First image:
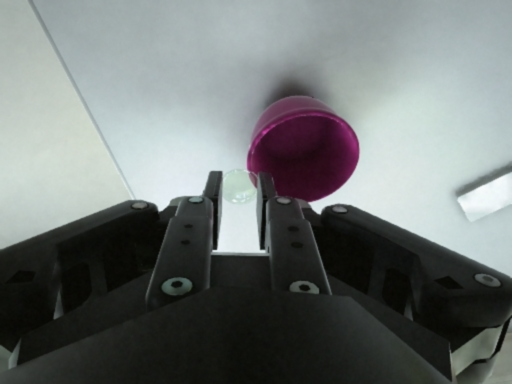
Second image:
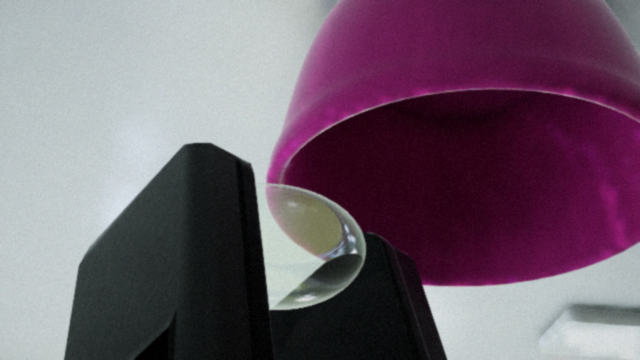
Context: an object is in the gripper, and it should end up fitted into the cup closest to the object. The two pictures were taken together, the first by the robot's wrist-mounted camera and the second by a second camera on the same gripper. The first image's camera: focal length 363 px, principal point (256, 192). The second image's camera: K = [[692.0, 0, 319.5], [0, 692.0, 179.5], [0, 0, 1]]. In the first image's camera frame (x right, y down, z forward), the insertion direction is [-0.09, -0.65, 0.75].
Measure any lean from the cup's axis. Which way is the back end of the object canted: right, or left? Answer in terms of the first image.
It's canted left.
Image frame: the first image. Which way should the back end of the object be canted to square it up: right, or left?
It should be canted right.
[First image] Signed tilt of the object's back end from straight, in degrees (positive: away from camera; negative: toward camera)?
-6°
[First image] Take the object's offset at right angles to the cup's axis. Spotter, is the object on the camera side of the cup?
Yes
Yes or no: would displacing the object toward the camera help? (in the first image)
No
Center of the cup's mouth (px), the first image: (303, 162)
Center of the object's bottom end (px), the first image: (239, 183)
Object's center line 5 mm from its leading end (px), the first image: (239, 189)
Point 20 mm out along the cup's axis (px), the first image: (311, 187)
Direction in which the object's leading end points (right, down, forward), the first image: [-0.03, -0.58, 0.81]
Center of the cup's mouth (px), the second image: (467, 209)
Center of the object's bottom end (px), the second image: (273, 227)
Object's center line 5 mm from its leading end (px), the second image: (269, 268)
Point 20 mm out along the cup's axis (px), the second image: (476, 345)
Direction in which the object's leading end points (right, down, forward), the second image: [0.04, -0.79, 0.61]
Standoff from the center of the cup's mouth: 15.5 mm
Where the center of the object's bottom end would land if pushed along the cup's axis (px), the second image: (285, 109)
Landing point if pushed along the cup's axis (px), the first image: (238, 164)
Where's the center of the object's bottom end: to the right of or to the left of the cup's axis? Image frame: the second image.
Left
